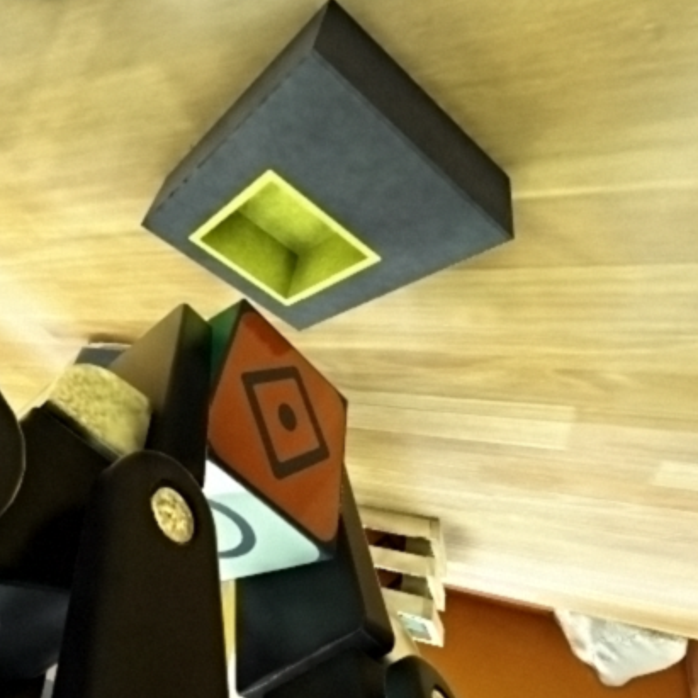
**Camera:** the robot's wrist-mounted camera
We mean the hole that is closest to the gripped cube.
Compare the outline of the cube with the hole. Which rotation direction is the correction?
Counterclockwise
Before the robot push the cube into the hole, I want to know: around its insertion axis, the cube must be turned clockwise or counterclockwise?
Counterclockwise
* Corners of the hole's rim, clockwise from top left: [198, 239], [271, 180], [368, 257], [286, 299]
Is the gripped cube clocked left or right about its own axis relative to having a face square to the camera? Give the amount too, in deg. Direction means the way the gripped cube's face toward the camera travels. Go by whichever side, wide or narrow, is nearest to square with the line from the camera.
Right, 35.6°
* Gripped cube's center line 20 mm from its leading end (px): [213, 472]
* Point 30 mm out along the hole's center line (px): [250, 346]
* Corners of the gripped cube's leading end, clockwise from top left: [139, 360], [244, 296], [348, 400], [238, 444]
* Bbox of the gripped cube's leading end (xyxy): [139, 296, 348, 444]
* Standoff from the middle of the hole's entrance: 43.2 mm
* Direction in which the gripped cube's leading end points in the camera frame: [0.21, -0.58, 0.79]
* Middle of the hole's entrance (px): [279, 248]
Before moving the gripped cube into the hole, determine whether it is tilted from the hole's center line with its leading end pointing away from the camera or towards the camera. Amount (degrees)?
Away, 16.1°
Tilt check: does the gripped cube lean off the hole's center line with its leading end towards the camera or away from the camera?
Away
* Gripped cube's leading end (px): [240, 379]
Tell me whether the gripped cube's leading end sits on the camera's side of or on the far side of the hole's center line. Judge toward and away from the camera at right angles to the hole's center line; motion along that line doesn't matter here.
Camera's side
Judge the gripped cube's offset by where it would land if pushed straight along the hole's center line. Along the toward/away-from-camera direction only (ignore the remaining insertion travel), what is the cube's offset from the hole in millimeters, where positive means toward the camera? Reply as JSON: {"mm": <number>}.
{"mm": 10.4}
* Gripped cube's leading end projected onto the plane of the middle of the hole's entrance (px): [288, 221]
